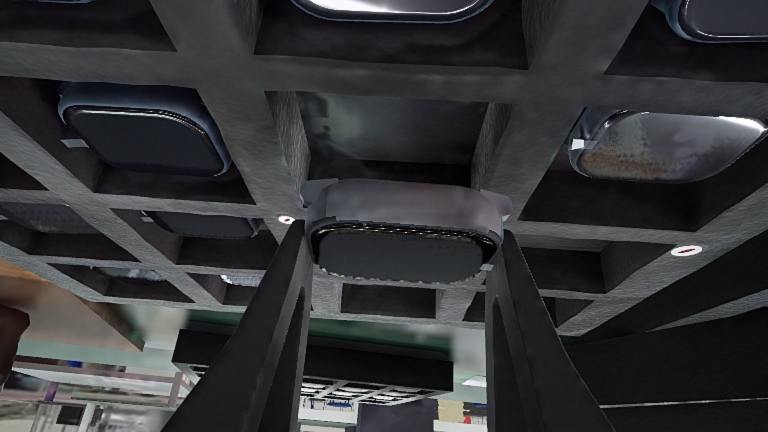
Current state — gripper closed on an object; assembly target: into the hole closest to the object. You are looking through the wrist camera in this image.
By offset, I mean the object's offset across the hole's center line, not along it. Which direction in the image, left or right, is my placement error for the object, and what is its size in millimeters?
Right, 4.9 mm
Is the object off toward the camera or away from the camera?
toward the camera
